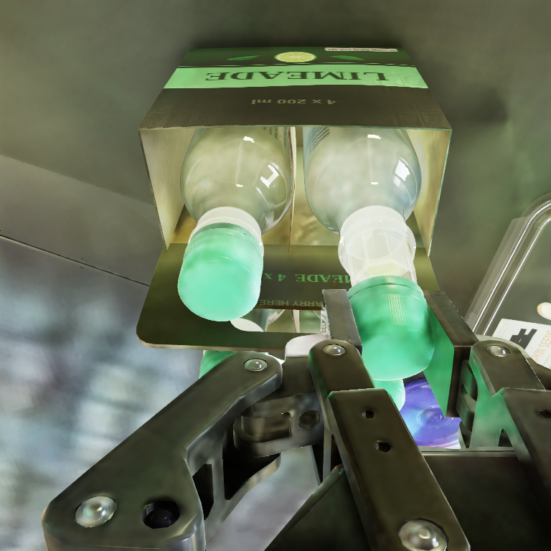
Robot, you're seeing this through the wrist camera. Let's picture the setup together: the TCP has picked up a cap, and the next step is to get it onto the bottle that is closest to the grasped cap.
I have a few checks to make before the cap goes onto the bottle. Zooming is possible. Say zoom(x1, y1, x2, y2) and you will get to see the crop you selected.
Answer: zoom(270, 230, 450, 410)
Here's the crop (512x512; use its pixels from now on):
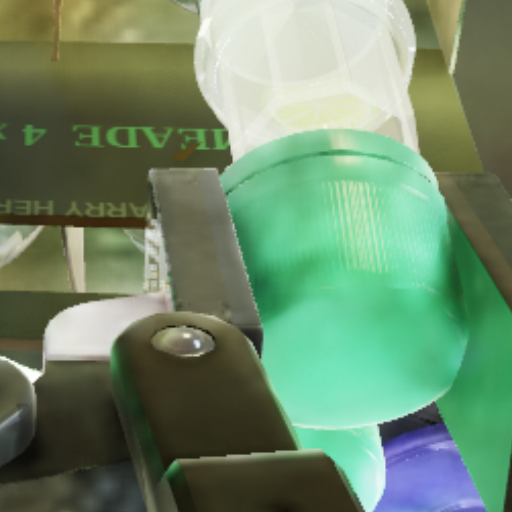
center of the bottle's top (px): (326, 159)
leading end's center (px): (320, 207)
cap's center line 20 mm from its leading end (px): (345, 358)
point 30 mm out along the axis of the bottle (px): (370, 362)
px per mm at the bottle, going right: 9.4
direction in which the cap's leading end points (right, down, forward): [0.01, -0.72, 0.69]
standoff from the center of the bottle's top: 2.1 mm
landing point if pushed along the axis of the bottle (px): (318, 194)
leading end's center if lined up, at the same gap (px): (329, 172)
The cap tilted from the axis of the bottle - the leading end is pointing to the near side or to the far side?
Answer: near side
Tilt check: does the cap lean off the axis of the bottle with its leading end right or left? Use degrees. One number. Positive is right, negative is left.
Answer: 2
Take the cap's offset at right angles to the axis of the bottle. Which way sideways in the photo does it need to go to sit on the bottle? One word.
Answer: right
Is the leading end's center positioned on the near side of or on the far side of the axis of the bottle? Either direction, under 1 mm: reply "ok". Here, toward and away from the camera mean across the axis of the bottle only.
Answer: far side
